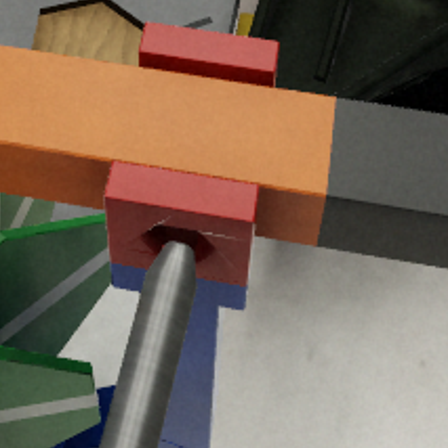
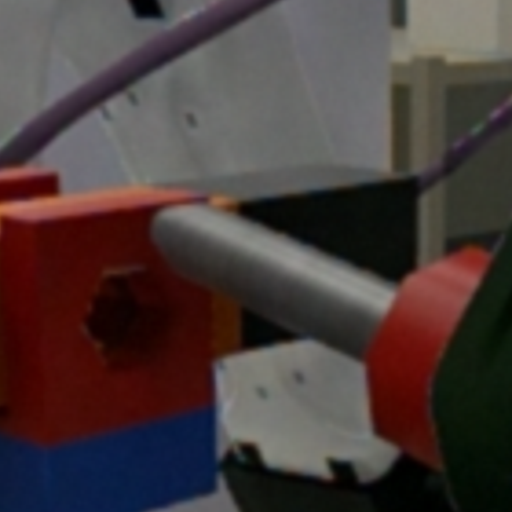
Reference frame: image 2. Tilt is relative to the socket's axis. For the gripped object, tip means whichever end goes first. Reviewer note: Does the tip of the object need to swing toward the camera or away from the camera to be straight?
The tip needs to swing 2° toward the camera.
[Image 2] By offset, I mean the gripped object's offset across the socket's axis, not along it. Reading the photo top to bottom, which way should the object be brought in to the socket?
Toward the bottom
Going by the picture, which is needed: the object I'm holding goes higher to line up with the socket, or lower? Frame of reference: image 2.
lower
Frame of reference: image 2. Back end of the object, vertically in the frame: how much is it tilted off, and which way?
9°, down
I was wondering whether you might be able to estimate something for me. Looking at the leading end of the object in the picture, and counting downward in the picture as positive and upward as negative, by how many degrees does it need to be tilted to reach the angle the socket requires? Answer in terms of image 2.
+9°
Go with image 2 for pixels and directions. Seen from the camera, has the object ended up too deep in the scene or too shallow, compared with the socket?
Too shallow
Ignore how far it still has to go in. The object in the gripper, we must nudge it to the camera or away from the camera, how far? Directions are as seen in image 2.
Away from the camera, 1.3 mm.
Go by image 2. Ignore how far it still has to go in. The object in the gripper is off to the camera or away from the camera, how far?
To the camera, 1.3 mm.
